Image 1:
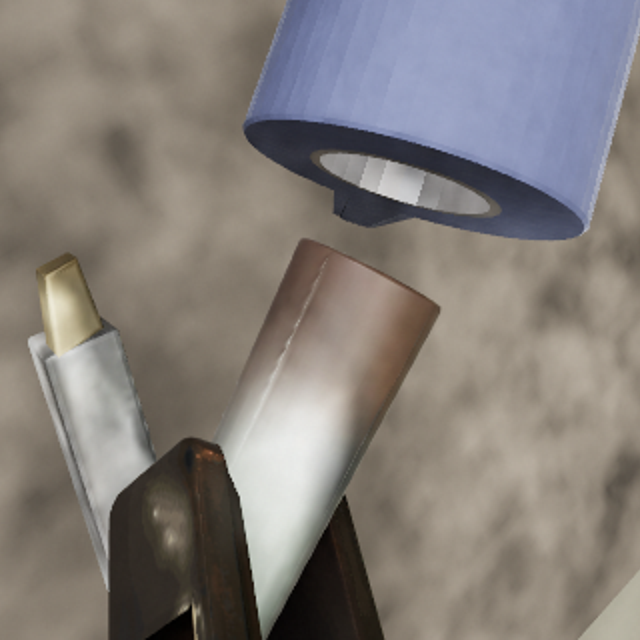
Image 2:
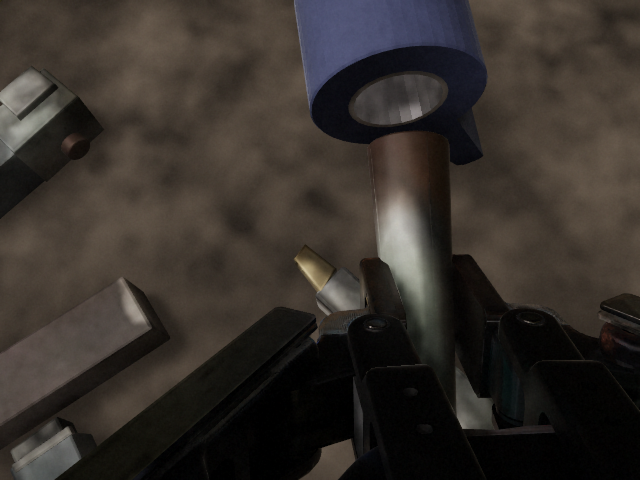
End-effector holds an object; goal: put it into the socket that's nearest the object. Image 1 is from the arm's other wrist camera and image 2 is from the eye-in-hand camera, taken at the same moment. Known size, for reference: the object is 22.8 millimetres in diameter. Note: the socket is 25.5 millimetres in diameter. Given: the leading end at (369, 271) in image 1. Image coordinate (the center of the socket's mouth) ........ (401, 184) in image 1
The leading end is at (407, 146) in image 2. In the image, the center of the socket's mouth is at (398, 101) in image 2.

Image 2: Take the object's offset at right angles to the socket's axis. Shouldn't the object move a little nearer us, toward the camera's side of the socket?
Yes

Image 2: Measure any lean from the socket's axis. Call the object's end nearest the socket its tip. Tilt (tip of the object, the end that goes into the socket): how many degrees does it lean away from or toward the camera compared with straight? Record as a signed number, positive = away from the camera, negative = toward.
-5°

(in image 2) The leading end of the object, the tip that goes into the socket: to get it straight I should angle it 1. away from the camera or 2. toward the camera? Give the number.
1

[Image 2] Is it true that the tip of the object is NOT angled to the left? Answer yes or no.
yes

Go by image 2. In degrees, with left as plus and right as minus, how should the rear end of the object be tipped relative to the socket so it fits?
-7°

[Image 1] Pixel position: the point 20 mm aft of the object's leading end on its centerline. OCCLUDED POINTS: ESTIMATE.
(309, 395)

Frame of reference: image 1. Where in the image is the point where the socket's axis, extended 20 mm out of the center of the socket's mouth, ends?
(361, 314)

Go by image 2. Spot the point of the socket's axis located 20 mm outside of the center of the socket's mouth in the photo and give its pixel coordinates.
(410, 164)

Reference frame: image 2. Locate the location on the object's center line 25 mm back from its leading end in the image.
(413, 233)

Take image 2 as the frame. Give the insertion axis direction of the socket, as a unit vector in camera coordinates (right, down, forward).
[-0.13, -0.93, 0.33]

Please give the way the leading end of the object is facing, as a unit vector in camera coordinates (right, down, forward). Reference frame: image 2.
[-0.03, -0.97, 0.23]

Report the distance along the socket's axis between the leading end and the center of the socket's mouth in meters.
0.0136 m

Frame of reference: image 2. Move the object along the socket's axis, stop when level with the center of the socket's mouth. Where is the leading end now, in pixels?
(399, 103)

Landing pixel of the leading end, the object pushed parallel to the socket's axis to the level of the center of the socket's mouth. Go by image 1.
(396, 185)

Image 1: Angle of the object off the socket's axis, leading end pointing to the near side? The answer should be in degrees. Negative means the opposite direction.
+1
